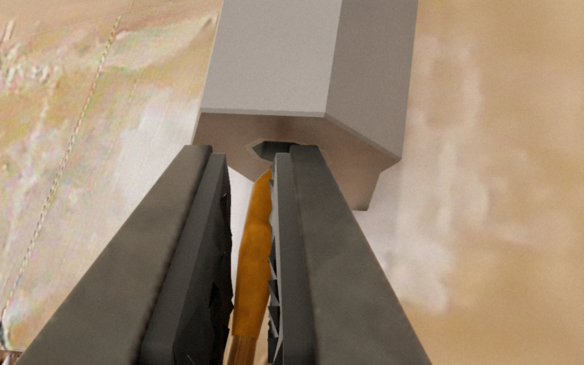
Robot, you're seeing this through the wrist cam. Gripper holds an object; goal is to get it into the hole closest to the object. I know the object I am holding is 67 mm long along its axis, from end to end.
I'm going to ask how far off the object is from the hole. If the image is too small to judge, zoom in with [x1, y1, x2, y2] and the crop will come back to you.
[150, 100, 370, 320]
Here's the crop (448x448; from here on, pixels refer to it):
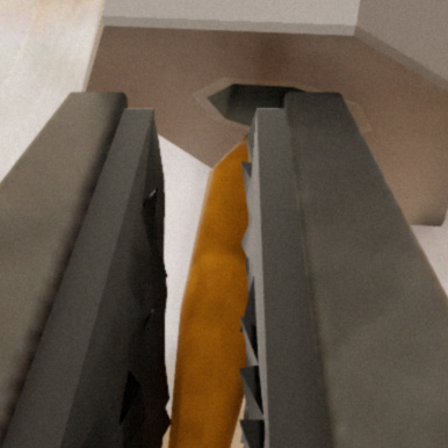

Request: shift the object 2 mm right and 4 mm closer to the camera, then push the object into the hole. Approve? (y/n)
No. Swing the object's back end 9.9° farther from the camera, pivoting on its leading end. Then make that move, and push it straight in.

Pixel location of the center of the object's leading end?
(255, 126)

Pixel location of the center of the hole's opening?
(282, 112)

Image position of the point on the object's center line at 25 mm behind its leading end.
(204, 416)

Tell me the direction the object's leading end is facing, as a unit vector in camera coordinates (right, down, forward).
[0.14, -0.89, 0.44]

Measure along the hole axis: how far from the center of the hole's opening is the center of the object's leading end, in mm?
0 mm

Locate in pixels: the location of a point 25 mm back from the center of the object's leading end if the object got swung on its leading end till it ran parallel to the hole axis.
(202, 423)

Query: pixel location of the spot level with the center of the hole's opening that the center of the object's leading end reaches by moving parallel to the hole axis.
(255, 121)
